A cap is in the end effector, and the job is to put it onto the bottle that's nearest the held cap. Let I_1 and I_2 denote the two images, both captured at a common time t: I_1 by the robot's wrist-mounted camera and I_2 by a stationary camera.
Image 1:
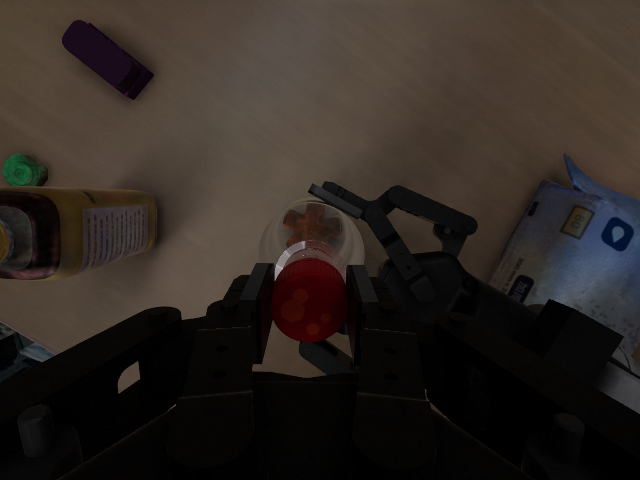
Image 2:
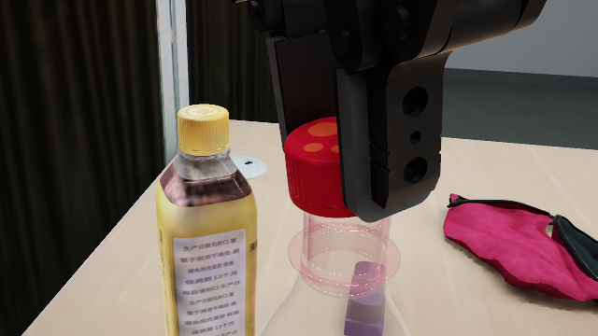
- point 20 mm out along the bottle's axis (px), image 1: (310, 295)
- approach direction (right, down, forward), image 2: [-0.05, 0.91, 0.42]
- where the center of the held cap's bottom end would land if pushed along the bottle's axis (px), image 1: (309, 288)
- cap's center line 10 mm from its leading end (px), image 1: (309, 302)
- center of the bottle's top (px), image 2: (347, 207)
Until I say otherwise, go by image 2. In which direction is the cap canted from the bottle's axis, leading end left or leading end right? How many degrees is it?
8 degrees right
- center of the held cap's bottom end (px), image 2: (342, 188)
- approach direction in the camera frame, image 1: [-0.03, -0.11, 0.99]
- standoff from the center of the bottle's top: 6.6 mm
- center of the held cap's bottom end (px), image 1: (309, 292)
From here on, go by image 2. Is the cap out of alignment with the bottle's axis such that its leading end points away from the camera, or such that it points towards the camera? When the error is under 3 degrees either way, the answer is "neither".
away
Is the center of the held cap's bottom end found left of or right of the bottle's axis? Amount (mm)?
1.9 mm left
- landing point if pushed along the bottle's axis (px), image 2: (340, 208)
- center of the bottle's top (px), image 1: (309, 283)
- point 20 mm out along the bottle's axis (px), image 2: (354, 141)
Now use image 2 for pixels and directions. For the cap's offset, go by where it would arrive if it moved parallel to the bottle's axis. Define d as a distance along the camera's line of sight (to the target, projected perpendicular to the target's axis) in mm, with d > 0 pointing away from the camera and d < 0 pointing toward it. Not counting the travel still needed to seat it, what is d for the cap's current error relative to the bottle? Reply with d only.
-1.2
